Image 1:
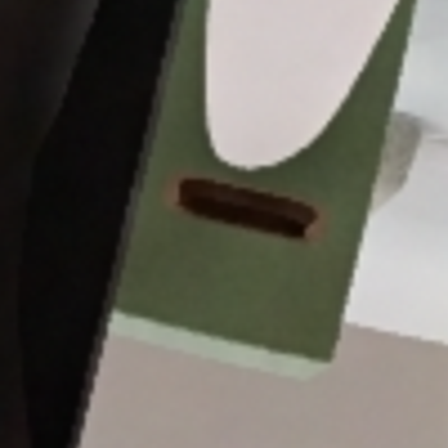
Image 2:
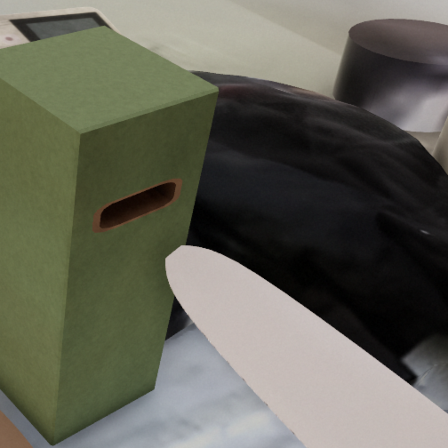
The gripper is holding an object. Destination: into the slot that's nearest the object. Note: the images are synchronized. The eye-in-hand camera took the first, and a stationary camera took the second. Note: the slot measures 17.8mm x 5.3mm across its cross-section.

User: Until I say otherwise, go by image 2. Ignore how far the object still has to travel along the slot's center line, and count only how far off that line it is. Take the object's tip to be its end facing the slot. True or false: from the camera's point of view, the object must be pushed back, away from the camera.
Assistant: False
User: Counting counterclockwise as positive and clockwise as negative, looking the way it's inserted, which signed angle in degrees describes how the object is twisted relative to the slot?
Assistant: 24.8°
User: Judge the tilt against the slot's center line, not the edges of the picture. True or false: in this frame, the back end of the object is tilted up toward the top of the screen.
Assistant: False
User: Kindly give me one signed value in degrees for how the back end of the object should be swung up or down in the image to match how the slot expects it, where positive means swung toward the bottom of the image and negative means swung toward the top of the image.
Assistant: -4.1°
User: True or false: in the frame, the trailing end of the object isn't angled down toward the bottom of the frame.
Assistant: False
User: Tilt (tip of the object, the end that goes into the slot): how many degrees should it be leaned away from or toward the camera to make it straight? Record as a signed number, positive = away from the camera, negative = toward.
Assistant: 5.1°
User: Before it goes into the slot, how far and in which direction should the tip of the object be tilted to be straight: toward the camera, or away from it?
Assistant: 5.1° away from the camera
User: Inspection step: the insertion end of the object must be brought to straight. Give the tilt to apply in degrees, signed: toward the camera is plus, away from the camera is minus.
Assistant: -5.1°
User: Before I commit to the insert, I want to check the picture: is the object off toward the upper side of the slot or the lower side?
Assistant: It's off toward the lower side in the picture.
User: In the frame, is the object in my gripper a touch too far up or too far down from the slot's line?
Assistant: down
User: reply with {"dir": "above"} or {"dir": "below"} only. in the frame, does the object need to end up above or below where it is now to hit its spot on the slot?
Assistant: {"dir": "above"}
